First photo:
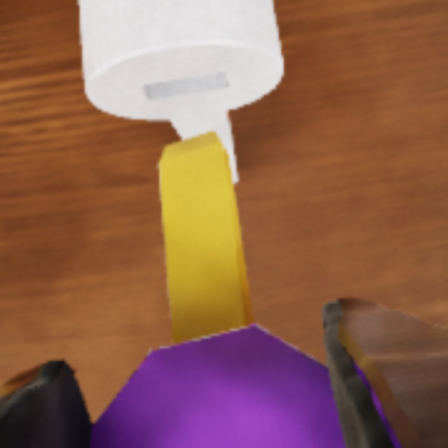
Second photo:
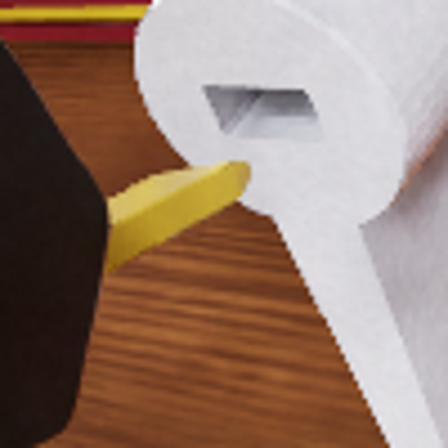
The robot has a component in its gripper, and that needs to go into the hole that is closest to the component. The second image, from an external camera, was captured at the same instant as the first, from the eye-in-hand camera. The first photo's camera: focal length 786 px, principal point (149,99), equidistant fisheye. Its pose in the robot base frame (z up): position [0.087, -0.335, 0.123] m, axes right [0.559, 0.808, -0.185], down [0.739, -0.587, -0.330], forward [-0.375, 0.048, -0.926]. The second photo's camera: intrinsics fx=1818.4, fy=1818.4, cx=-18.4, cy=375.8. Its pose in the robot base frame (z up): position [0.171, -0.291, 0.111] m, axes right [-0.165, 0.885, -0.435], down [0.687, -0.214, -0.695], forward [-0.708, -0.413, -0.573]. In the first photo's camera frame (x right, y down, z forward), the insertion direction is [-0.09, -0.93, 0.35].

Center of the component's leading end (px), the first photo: (191,139)
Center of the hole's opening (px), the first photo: (185,86)
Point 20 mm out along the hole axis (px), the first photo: (204,247)
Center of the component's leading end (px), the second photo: (220,174)
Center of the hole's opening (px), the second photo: (264,113)
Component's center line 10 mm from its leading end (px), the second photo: (139,217)
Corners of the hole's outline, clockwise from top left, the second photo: (200,84), (306,89), (329,143), (224,136)
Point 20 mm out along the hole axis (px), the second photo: (125,288)
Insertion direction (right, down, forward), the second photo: [0.57, -0.70, 0.42]
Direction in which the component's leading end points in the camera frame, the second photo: [0.67, -0.39, 0.63]
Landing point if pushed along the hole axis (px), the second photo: (264,117)
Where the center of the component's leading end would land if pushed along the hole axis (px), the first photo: (185,87)
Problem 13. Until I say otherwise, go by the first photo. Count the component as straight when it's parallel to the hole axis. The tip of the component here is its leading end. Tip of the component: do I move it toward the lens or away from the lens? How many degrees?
Toward the lens, 23°
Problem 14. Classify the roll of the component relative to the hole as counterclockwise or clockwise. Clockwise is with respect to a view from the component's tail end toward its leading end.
Counterclockwise
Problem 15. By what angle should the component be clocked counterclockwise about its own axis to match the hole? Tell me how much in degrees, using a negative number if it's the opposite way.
-12
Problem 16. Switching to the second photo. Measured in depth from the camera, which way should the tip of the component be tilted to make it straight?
Toward the camera
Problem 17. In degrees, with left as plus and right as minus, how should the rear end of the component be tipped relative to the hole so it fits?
-15°
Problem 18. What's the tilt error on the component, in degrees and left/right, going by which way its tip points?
15° right
